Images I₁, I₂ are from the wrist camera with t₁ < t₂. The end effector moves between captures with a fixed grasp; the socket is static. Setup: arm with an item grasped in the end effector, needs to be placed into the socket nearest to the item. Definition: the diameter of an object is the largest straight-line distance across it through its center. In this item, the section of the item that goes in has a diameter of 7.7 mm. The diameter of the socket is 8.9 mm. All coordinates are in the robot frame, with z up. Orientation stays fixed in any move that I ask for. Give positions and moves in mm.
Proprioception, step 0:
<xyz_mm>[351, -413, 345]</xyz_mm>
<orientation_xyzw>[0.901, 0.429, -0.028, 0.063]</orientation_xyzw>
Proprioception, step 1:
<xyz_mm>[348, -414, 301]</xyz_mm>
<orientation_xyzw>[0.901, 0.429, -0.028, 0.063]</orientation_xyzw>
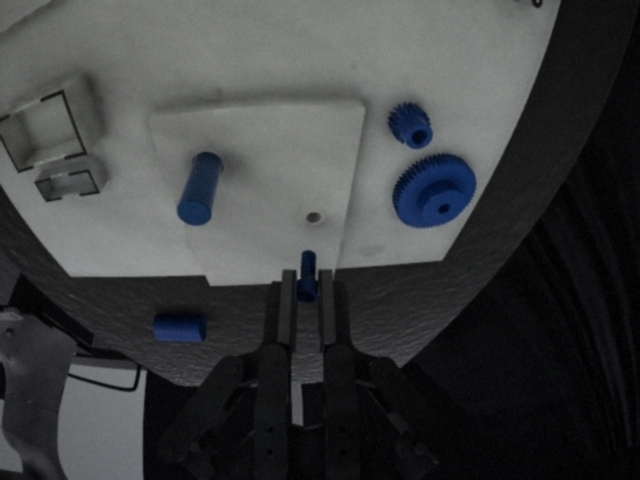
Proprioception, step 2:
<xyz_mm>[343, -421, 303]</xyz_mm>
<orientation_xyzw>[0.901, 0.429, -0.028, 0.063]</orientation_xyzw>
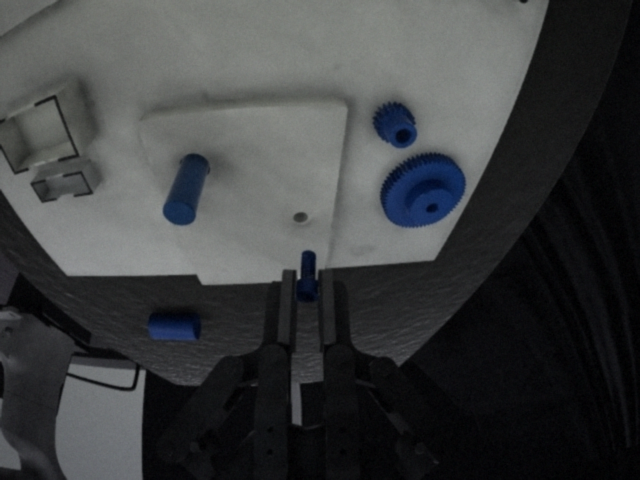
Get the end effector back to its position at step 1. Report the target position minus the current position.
[5, 7, -2]

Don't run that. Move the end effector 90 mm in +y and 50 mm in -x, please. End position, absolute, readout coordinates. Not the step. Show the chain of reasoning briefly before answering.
Now at [343, -421, 303]
Move by [-50, 90, 0]
x: 343 - 50 = 293
y: -421 + 90 = -331
z: 303 + 0 = 303
=> [293, -331, 303]
